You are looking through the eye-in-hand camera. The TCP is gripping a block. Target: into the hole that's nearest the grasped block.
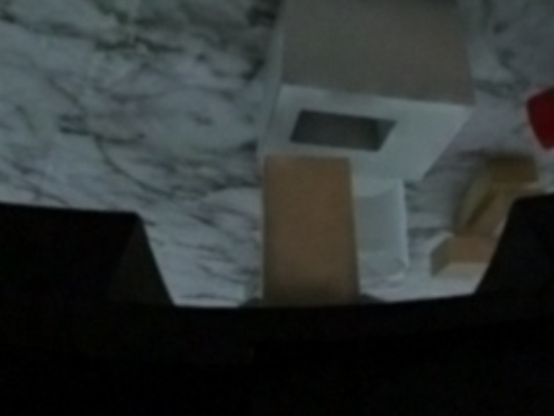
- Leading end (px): (305, 167)
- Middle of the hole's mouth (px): (341, 131)
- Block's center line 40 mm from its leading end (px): (308, 293)
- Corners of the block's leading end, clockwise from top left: (265, 153), (350, 156), (342, 180), (261, 178)
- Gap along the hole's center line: 1.26 cm
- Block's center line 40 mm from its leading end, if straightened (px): (300, 295)
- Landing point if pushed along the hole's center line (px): (306, 132)
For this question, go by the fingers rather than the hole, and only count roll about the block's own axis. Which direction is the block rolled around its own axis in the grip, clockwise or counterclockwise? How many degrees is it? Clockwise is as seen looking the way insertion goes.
Clockwise, 7°
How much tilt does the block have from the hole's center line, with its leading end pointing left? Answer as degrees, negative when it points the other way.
3
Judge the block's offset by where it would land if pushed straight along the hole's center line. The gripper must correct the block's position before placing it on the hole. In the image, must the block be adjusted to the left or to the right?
To the right
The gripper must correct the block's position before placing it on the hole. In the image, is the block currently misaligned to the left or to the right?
To the left
